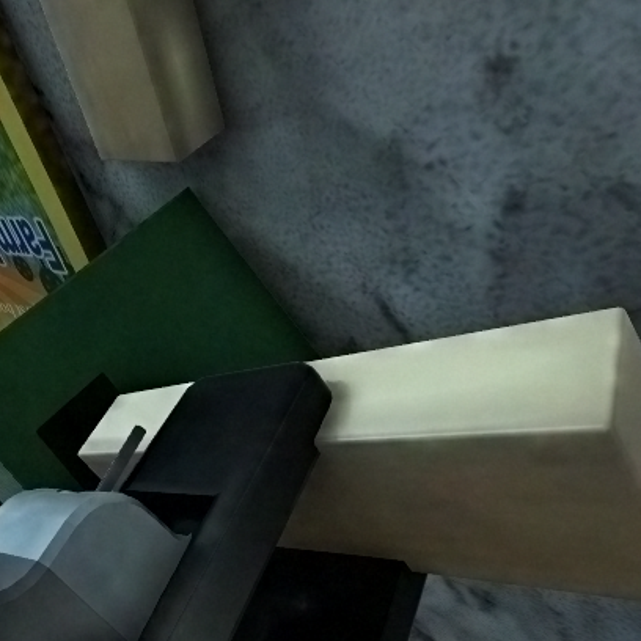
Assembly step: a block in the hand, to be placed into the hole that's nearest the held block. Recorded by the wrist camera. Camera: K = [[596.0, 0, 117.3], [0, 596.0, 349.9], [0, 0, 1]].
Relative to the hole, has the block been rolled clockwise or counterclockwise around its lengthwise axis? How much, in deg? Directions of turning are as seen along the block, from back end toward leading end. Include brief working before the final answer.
Across its leading end, its midline runs from (118, 498) to (157, 437)
Matched to the hole, that would run from (115, 494) to (160, 441)
So it's rolled about 8° counterclockwise
So: 8° counterclockwise
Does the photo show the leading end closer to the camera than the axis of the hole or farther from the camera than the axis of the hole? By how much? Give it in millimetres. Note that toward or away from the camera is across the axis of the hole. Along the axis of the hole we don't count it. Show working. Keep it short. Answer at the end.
Leading end at (138, 466), hole at (114, 454)
Gap along the axis ≈ 8.8 mm
Pushed straight in, it lands at (121, 467)
Its miss has a component of 6.7 px farther from the camera
Scale that way ≈ 4.65 px/mm
Offset = 6.7 / 4.65 = 1.4 mm
So: 1.4 mm farther
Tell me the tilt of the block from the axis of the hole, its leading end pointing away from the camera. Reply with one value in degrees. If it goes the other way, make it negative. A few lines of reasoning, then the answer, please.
If it were straight, the block would be seen about 23° from end-on
It's seen about 38° from end-on
Its back end leans 38 - 23 = 15° farther from the camera, so its leading end points closer to the camera
So: -15
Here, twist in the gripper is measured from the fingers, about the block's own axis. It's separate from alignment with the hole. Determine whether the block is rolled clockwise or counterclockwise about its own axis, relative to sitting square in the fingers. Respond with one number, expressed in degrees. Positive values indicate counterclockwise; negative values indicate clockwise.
1
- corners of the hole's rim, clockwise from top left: (35, 431), (102, 371), (187, 475), (126, 540)
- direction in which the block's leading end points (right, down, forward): [-0.59, 0.16, 0.79]
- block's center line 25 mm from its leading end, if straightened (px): (203, 465)
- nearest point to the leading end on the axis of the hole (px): (130, 453)
